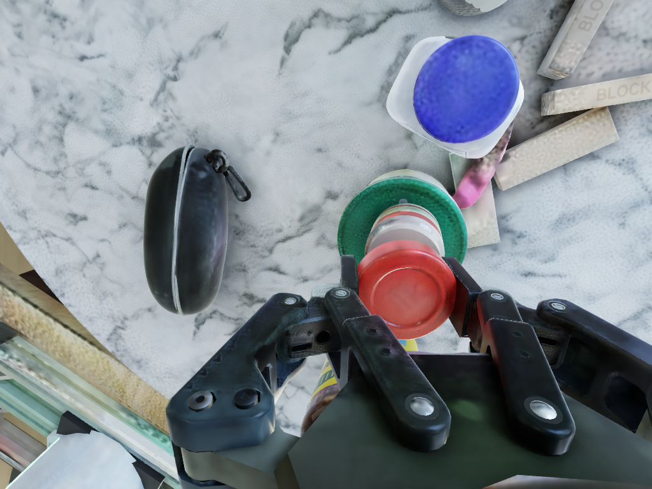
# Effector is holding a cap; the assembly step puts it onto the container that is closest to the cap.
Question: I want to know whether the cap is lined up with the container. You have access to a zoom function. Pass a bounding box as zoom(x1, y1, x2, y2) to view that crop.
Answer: zoom(320, 190, 470, 340)
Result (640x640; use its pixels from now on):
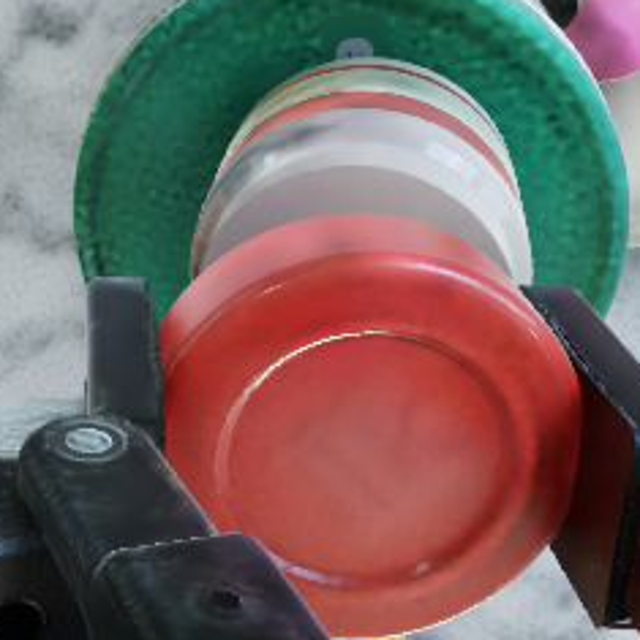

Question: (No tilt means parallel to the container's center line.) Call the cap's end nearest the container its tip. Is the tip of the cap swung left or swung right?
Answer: It's swung left.

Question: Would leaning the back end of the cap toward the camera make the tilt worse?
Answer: No

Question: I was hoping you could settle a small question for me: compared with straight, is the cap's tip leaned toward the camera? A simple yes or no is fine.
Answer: Yes

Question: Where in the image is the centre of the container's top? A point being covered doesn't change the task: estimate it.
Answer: (352, 317)

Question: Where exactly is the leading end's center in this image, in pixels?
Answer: (342, 401)

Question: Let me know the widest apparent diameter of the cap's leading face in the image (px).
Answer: 410 px

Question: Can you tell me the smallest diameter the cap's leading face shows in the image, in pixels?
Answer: 354 px

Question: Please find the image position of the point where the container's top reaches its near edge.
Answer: (367, 163)

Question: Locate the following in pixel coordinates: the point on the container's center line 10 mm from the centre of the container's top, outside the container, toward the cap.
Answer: (349, 347)

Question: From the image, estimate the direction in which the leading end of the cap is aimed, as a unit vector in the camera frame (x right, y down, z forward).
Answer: [0.03, -0.35, 0.93]

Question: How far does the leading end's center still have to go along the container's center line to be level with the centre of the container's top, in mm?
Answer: 25.8 mm

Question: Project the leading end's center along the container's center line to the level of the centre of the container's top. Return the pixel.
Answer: (351, 314)
